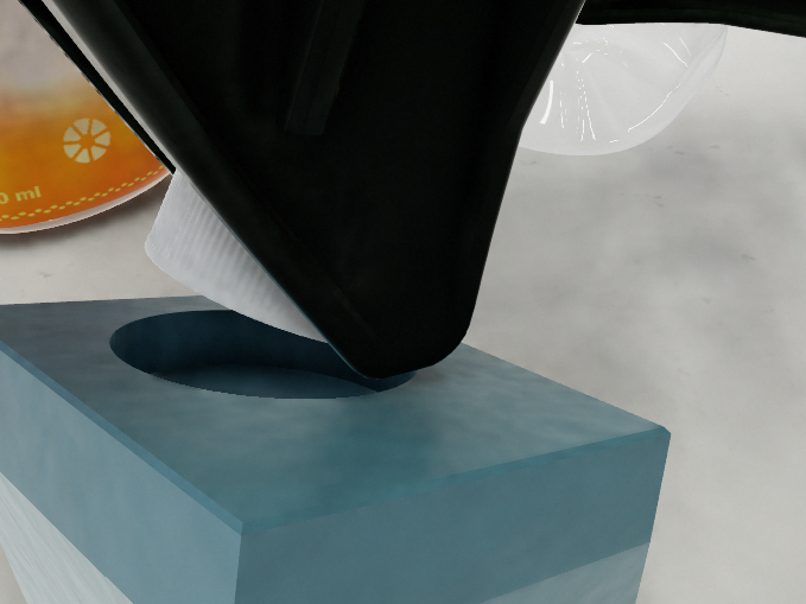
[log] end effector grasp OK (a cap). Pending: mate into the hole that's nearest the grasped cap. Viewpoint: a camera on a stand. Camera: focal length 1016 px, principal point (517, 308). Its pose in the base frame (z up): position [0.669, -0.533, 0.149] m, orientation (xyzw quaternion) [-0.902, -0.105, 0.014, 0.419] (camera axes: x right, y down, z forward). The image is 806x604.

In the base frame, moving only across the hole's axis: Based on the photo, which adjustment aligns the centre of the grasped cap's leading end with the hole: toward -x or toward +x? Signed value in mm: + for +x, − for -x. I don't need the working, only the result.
+0.4

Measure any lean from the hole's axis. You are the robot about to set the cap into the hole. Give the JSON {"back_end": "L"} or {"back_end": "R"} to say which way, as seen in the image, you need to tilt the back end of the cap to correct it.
{"back_end": "L"}

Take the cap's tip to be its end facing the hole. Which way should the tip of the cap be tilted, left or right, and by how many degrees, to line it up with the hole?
Right, 16 degrees

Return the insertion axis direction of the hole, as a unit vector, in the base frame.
[0.00, -0.47, -0.88]

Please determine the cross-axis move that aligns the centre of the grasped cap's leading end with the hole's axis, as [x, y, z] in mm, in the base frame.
[0.4, -0.7, 0.4]

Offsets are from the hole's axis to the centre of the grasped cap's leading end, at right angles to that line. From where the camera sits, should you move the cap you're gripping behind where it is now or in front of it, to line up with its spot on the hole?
In front

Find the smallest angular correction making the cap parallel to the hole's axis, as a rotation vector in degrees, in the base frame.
[5, -13, 7]
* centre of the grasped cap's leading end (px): (274, 292)
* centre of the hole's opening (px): (269, 349)
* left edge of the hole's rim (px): (111, 335)
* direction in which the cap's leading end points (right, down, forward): [-0.41, 0.90, 0.14]
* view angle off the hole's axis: 74 deg
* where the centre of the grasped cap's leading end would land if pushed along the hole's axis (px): (269, 346)
